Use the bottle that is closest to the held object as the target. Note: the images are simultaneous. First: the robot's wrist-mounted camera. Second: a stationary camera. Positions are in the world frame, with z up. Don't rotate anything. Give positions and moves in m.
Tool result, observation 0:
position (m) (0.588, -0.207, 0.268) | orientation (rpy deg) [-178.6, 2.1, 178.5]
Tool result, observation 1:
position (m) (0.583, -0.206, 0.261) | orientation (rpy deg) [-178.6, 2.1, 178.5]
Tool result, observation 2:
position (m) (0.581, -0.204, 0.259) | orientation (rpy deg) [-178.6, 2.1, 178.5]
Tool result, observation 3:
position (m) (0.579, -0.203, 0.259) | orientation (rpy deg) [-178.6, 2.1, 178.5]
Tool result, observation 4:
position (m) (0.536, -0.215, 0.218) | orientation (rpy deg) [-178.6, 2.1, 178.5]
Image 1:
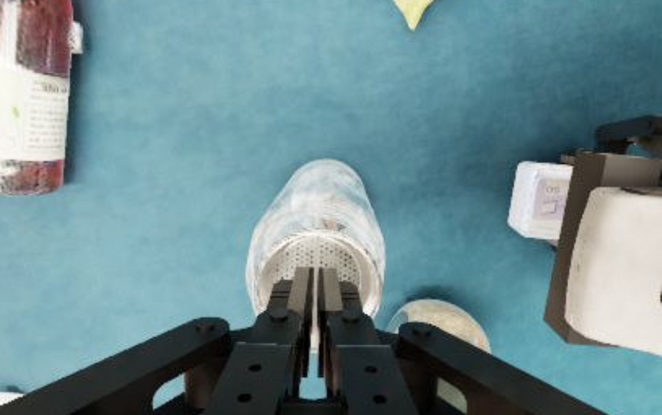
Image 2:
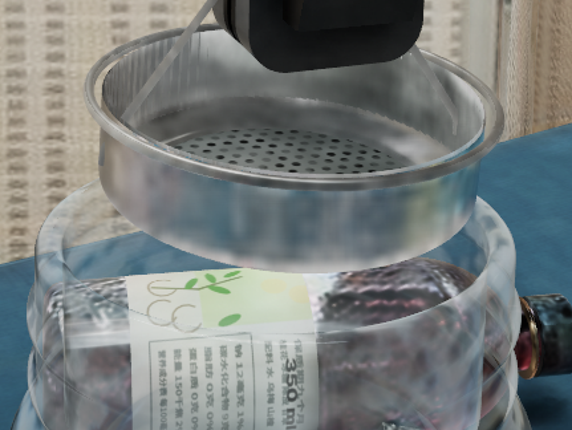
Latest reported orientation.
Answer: [-178.6, 2.1, 178.5]
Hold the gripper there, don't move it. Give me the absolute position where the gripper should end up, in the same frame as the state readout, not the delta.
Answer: (0.536, -0.215, 0.218)
